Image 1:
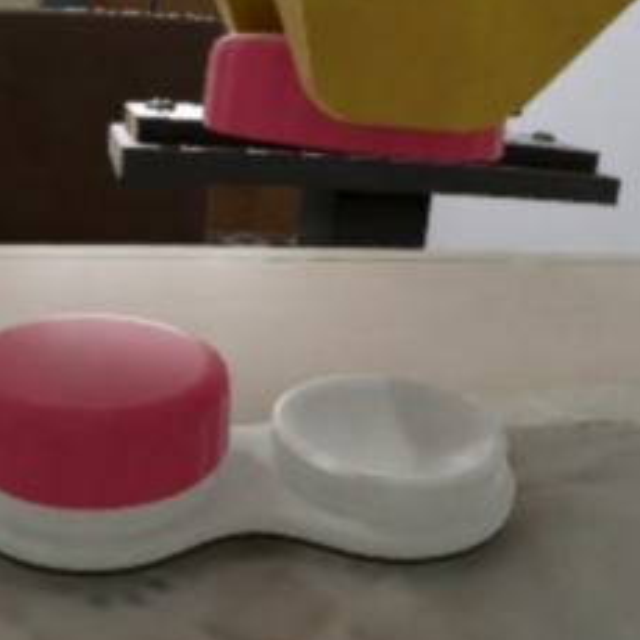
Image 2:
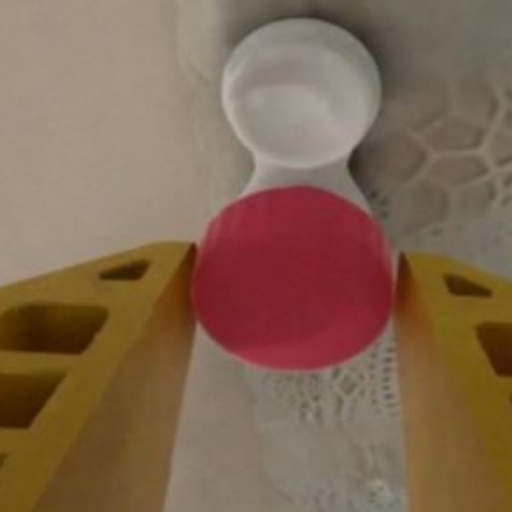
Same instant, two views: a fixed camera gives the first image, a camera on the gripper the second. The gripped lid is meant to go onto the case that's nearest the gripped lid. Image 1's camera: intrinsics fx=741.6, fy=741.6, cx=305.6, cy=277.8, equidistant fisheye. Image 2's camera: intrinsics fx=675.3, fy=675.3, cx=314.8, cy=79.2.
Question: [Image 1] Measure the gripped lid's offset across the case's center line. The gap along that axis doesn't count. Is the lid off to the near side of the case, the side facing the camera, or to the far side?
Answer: near
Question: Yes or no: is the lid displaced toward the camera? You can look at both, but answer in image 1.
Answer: Yes
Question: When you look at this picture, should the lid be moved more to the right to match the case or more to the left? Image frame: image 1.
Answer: right
